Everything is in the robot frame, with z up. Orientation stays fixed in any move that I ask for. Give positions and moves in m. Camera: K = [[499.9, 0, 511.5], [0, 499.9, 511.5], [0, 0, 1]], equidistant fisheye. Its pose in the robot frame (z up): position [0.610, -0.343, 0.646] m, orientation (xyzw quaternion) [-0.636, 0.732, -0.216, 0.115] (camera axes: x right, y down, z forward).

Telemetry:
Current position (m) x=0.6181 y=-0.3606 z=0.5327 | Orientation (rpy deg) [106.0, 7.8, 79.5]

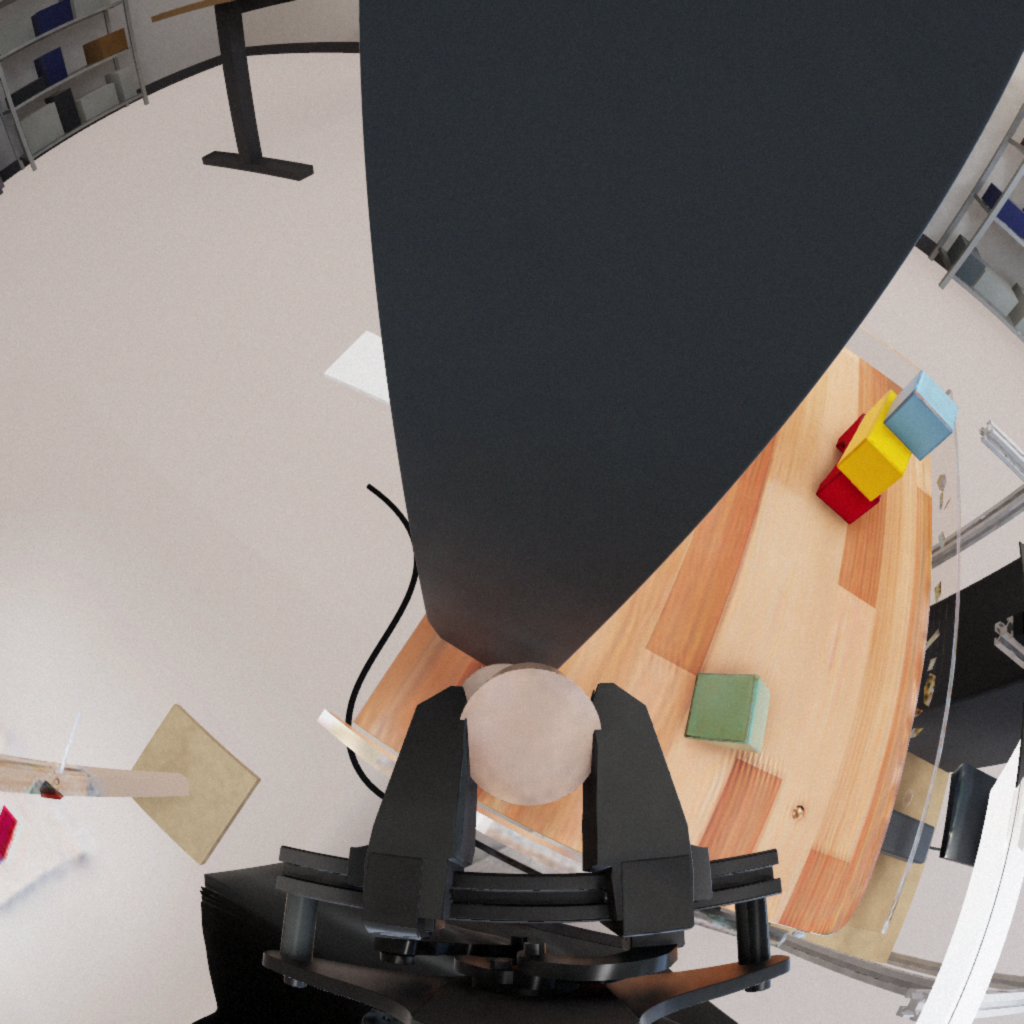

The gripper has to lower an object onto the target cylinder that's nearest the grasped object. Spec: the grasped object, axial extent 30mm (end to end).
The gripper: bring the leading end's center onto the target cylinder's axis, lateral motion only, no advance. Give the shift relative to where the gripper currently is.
x=0.0033 y=0.0045 z=0.0000

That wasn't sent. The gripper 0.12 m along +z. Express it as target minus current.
x=0.0000 y=0.0000 z=0.1200

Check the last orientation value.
[106.0, 7.8, 79.5]
